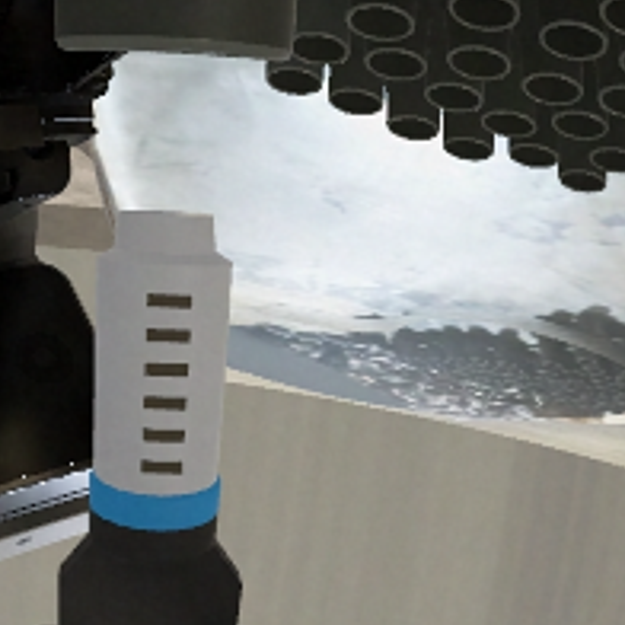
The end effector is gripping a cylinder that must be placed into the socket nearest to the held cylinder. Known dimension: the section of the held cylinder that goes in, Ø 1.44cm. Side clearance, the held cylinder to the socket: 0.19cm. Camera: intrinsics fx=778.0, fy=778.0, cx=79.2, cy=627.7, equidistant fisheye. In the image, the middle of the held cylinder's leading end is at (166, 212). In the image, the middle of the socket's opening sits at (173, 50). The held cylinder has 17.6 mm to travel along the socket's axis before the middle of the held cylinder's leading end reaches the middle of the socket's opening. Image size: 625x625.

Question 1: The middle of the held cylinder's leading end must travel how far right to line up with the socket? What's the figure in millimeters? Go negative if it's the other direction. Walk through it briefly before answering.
Leading end at (166, 212), socket at (173, 50)
Gap along the axis ≈ 17.6 mm
Pushed straight in, it lands at (171, 51)
Its miss has a component of 2.4 px left
Scale that way ≈ 10.71 px/mm
Offset = 2.4 / 10.71 = 0.2 mm
Answer: 0.2
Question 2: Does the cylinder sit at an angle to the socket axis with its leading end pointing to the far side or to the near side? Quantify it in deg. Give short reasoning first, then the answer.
If it were straight, the cylinder would be seen about 101° from end-on
It's seen about 92° from end-on
Its rear end leans 101 - 92 = 9° to the near side, so its leading end points to the far side
Answer: far side, 9°
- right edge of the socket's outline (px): (277, 59)
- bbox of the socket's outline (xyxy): [69, 47, 278, 59]
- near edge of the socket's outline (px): (173, 49)
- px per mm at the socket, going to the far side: 0.1
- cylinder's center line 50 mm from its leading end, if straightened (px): (147, 582)
